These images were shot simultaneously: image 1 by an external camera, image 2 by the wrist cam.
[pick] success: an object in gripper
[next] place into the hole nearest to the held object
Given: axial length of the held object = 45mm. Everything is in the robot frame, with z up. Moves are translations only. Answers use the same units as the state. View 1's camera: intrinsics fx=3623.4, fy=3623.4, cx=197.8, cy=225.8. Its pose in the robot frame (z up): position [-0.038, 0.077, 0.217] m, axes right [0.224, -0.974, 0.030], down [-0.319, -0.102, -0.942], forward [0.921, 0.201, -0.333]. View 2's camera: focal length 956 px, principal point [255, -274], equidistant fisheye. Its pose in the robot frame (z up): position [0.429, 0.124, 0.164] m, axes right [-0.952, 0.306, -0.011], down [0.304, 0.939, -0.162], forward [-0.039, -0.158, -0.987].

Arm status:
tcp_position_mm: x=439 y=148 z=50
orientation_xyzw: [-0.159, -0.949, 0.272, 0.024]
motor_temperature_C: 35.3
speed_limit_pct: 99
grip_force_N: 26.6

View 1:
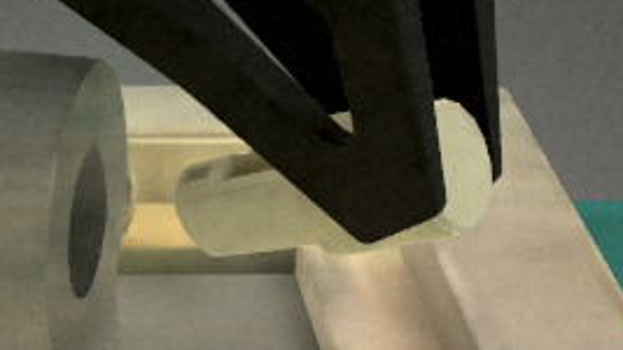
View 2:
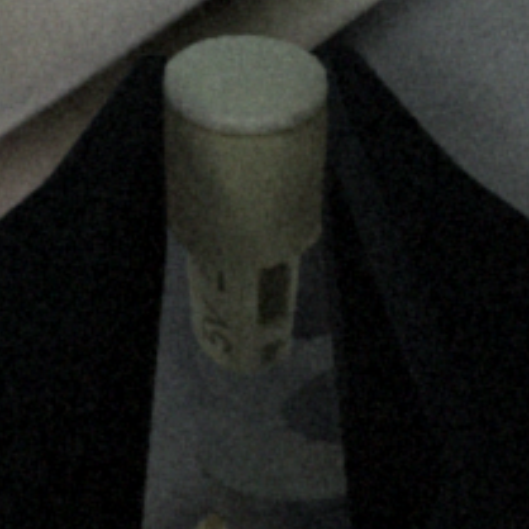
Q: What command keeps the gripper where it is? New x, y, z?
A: x=439 y=148 z=50
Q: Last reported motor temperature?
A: 35.3 C
